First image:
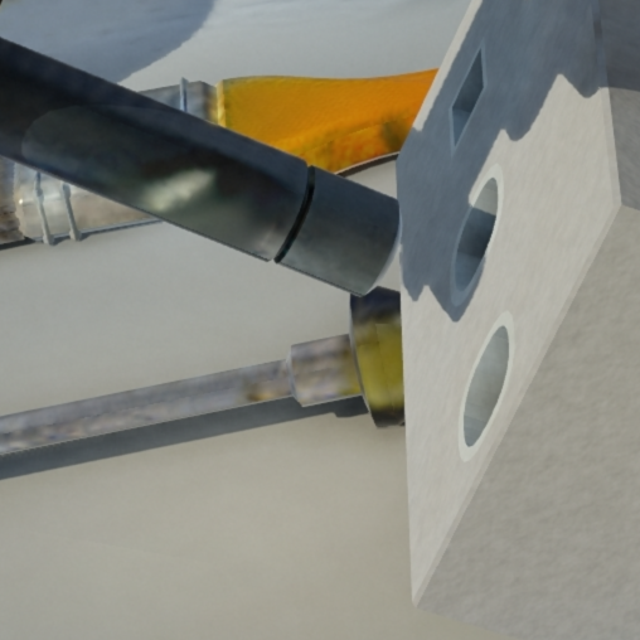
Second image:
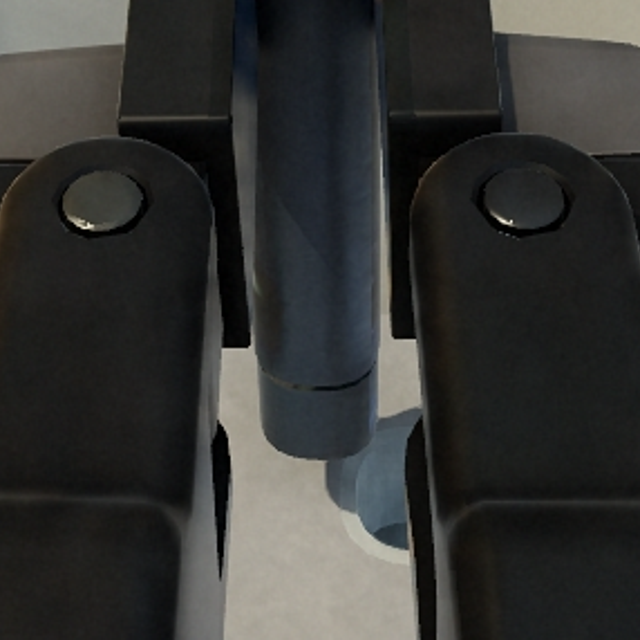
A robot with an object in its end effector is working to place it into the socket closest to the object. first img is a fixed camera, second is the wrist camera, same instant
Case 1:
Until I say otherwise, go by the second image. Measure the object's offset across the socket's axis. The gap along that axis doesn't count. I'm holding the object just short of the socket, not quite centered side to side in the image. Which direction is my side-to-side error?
Leftward.
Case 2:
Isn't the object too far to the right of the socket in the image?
No
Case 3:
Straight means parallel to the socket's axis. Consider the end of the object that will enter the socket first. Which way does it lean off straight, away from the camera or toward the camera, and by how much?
Away from the camera, 4°
